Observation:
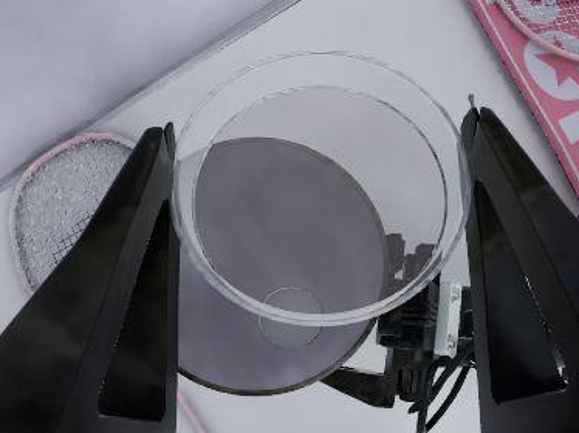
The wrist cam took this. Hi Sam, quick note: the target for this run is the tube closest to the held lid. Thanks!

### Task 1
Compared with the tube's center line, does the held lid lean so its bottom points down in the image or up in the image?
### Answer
Down

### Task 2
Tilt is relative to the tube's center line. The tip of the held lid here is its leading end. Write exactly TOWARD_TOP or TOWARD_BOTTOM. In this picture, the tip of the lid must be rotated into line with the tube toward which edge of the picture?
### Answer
TOWARD_TOP

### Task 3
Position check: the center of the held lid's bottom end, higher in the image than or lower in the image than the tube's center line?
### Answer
Higher

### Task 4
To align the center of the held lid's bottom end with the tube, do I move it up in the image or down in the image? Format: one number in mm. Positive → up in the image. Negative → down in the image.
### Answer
-15.4
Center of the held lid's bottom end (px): (319, 194)
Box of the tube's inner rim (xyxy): [127, 141, 383, 389]
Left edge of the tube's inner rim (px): (126, 257)
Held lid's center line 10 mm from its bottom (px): (319, 177)

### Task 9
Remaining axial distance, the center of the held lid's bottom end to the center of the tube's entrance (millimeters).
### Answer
Hard to tell from nearly end-on: about 0 to 10 mm. A look from the side would settle it.
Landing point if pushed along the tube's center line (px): (319, 199)
